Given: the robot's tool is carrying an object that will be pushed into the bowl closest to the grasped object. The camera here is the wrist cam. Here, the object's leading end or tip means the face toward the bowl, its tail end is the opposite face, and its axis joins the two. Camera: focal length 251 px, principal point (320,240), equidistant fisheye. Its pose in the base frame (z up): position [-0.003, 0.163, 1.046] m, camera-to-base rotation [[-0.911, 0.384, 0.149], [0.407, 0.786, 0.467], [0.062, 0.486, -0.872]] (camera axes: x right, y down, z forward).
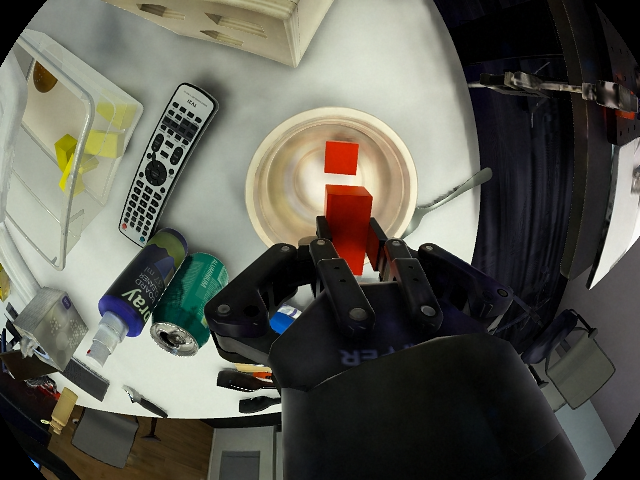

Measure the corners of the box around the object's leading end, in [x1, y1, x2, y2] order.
[321, 184, 364, 256]
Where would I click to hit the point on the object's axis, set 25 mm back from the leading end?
(345,235)
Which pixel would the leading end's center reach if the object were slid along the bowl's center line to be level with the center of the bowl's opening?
(337,209)
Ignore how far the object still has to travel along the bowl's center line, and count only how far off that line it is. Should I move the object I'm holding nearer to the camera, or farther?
I should move it nearer.
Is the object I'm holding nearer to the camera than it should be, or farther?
It's farther than it should be.
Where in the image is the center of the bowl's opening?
(334,198)
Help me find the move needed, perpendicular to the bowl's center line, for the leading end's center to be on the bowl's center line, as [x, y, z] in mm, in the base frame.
[-1.3, -10.3, 0.0]
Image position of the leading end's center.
(341,222)
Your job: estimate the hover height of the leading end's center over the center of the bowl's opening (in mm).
27.7 mm
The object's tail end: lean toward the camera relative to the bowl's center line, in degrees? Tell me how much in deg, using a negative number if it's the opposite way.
5
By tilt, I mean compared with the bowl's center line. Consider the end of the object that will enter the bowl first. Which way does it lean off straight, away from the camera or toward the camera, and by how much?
Away from the camera, 5°
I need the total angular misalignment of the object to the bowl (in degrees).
5°
